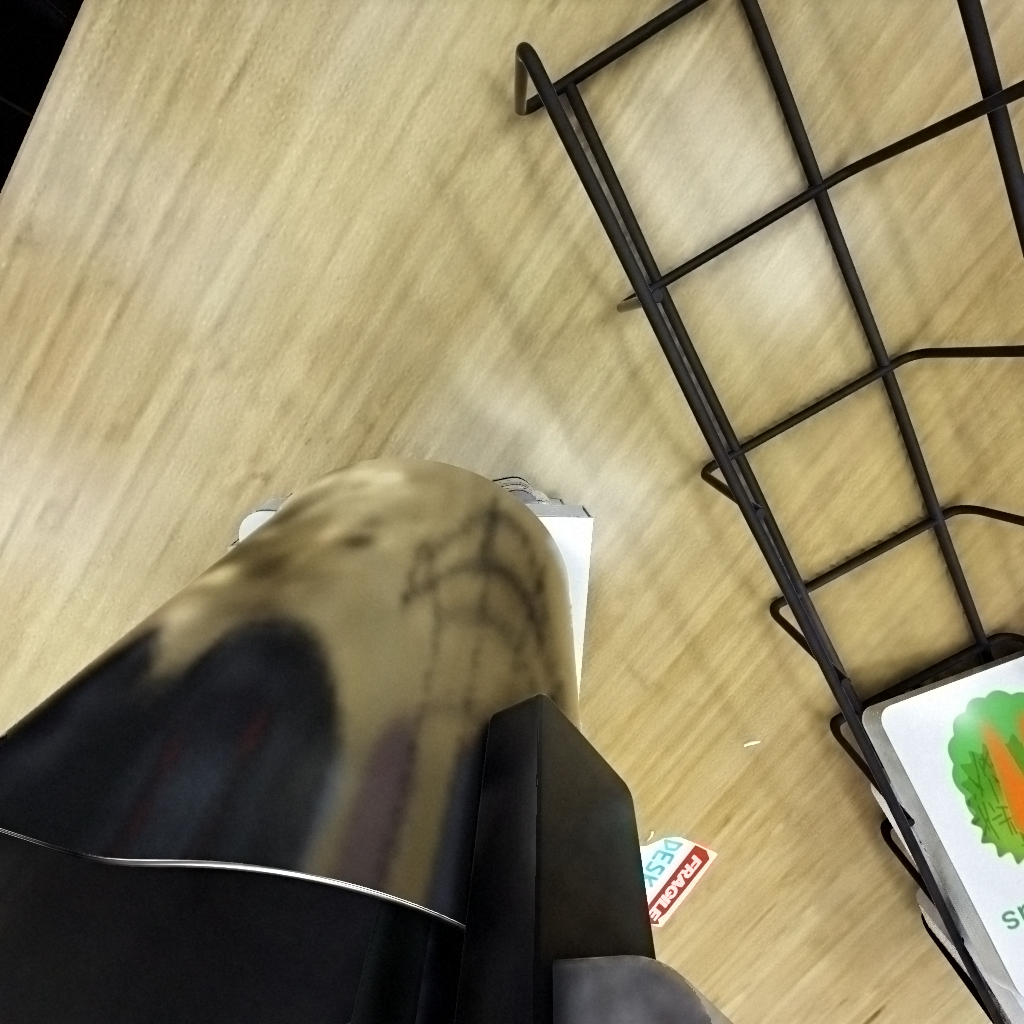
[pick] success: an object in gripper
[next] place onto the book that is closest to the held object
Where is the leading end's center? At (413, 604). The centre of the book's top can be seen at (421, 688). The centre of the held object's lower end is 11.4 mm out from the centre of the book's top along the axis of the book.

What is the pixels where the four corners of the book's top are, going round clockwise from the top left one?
(235, 509), (595, 515), (570, 831), (267, 840)

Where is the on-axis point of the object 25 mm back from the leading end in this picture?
(388, 675)

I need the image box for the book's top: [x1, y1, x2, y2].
[235, 509, 595, 840]

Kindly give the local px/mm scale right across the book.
3.7

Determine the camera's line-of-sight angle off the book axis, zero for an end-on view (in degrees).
33.4

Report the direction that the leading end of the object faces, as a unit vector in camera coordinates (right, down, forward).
[0.04, -0.42, 0.91]

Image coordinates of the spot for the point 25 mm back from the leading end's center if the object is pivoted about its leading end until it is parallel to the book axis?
(401, 659)

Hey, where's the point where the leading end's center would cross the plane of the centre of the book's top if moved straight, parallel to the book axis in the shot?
(417, 585)

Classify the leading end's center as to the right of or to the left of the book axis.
Left

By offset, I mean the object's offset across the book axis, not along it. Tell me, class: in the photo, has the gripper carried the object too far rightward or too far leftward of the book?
It has carried it too far leftward.

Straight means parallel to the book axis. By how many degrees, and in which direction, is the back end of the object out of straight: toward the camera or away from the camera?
9.9°, away from the camera

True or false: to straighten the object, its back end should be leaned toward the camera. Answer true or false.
true

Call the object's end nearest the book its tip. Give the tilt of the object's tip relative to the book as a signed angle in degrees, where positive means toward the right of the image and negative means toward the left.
+4.4°

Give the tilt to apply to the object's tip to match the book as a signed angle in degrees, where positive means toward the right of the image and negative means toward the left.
-4.4°

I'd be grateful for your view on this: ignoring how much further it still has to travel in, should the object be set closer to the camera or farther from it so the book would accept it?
farther

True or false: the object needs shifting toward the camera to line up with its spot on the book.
False
